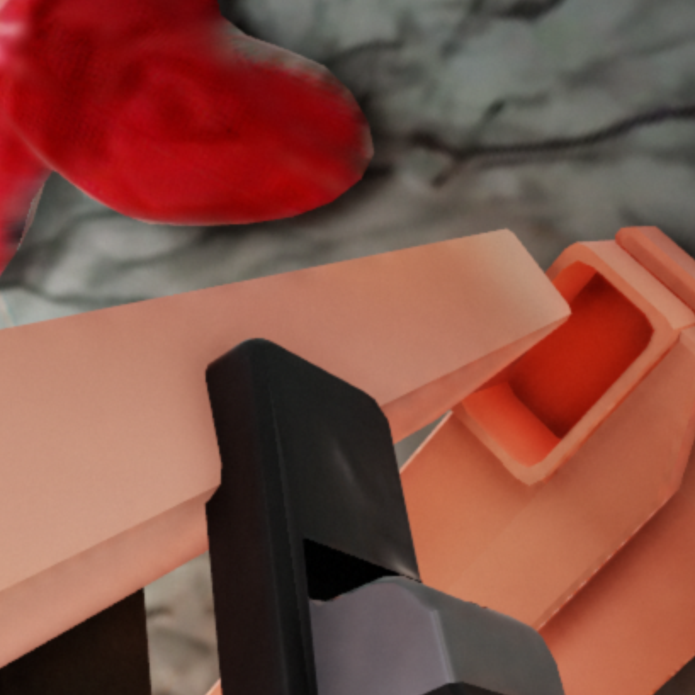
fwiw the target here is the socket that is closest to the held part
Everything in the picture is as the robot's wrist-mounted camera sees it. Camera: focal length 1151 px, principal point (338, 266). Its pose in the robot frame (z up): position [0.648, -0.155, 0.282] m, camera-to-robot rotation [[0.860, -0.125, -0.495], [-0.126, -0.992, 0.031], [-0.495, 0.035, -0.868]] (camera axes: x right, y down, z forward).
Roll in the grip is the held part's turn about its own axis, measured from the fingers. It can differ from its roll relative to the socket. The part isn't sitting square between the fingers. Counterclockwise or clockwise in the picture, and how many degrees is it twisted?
Counterclockwise, 6°
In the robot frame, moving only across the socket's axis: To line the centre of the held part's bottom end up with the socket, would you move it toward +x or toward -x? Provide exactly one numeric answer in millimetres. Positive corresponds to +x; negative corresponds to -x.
14
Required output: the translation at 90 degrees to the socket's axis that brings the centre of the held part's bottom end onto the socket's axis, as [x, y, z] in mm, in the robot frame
[14.2, -8.4, 0.0]
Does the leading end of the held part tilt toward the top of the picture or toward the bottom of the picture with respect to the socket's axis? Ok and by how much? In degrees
Up, 4°
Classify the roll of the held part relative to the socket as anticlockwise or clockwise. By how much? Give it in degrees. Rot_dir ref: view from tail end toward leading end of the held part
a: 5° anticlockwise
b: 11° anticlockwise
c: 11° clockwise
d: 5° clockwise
c
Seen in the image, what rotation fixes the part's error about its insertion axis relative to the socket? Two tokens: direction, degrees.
anticlockwise 11
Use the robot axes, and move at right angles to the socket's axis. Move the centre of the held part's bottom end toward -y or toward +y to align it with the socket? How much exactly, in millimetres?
-y, 8 mm
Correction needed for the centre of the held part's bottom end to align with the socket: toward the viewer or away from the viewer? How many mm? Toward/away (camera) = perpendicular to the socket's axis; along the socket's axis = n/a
Toward, 13 mm
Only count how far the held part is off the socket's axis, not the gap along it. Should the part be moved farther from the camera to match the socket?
No
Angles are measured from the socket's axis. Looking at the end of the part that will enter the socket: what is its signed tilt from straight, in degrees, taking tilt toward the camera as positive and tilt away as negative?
-2°
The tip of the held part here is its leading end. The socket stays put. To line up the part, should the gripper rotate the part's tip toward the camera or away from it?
Rotate the tip 2° toward the camera.
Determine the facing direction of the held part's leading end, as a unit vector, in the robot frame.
[-0.05, 0.06, -1.00]
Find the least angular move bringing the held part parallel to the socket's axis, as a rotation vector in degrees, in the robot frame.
[-4, -3, 0]
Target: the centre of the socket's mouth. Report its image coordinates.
(552, 365)
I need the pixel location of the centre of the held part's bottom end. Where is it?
(465, 328)
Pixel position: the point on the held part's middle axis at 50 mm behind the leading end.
(346, 376)
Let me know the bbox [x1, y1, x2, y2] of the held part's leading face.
[365, 224, 575, 426]
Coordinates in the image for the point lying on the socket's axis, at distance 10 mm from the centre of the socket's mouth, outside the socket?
(533, 372)
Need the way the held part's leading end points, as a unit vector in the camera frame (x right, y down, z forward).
[0.44, -0.09, 0.89]
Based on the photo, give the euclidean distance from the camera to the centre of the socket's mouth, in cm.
21.0 cm
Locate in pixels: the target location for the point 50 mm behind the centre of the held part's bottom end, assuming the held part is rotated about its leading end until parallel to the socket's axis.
(328, 356)
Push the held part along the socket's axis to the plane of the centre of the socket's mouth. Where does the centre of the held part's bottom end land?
(473, 326)
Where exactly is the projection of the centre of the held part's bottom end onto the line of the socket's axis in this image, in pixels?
(545, 367)
